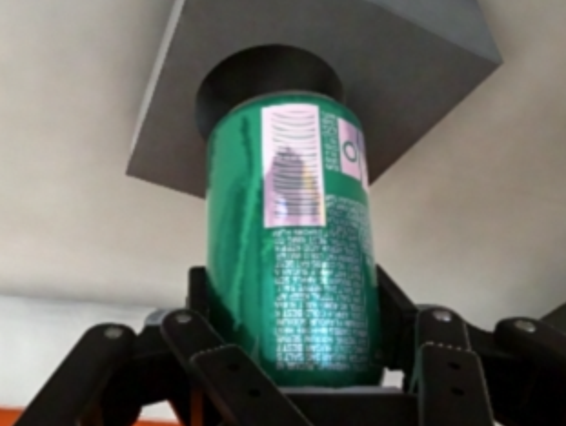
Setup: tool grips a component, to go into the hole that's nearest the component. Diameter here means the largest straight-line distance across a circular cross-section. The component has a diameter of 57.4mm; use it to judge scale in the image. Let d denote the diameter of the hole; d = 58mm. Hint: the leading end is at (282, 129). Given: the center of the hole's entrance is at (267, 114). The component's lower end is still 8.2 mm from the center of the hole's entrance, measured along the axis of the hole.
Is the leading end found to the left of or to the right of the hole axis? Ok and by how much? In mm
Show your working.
Leading end at (282, 129), hole at (267, 114)
Gap along the axis ≈ 8.2 mm
Pushed straight in, it lands at (281, 115)
Its miss has a component of 14.2 px to the right
Scale that way ≈ 2.59 px/mm
Offset = 14.2 / 2.59 = 5.5 mm
Final answer: Right, 5.5 mm

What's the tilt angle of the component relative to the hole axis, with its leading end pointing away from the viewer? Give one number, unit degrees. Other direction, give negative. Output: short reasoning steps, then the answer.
If it were straight, the component would be seen about 42° from end-on
It's seen about 57° from end-on
Its tail end leans 57 - 42 = 15° away from the viewer, so its leading end points toward the viewer
Final answer: -15

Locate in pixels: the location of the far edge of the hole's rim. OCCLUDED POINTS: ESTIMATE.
(268, 167)

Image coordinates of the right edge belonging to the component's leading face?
(347, 124)

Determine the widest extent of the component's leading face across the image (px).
130 px

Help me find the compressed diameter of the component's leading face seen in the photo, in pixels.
72 px

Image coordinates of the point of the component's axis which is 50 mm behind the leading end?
(287, 254)

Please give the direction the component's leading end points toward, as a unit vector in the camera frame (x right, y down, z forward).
[0.01, -0.97, 0.26]

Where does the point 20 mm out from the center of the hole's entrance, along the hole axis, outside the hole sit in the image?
(267, 151)

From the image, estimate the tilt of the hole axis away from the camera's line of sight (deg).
40 degrees
